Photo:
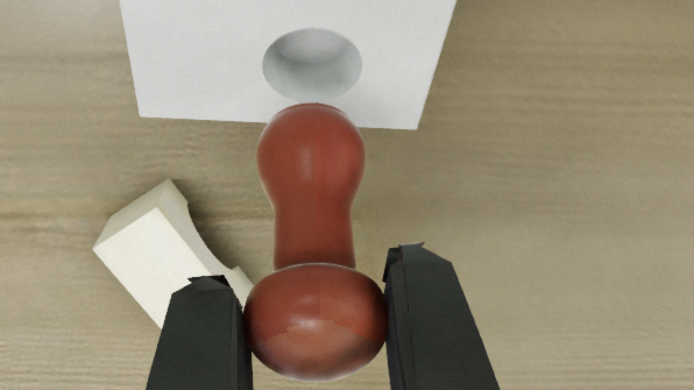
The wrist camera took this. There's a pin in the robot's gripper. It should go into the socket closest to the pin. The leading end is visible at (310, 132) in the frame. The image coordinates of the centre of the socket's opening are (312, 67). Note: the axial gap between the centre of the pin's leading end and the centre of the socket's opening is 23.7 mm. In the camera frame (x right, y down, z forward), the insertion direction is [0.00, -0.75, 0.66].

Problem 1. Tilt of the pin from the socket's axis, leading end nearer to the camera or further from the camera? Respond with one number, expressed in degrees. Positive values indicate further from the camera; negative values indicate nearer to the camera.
-1.2
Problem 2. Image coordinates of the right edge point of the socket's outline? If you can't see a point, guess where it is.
(362, 66)
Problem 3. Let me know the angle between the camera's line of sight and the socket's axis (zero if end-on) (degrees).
42.4 degrees
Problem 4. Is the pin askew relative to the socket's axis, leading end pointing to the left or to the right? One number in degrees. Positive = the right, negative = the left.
-0.7
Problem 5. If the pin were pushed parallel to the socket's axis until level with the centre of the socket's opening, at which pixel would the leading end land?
(309, 65)
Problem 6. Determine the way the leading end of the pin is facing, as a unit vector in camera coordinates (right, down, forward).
[-0.01, -0.77, 0.64]
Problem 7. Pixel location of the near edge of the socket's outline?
(311, 27)
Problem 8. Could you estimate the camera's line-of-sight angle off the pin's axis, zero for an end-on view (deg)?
49.4 degrees
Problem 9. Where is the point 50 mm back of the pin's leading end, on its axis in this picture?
(316, 331)
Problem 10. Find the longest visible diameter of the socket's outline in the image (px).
100 px
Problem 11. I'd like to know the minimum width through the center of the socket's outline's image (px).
74 px
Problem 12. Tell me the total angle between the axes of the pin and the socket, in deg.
1.4 degrees
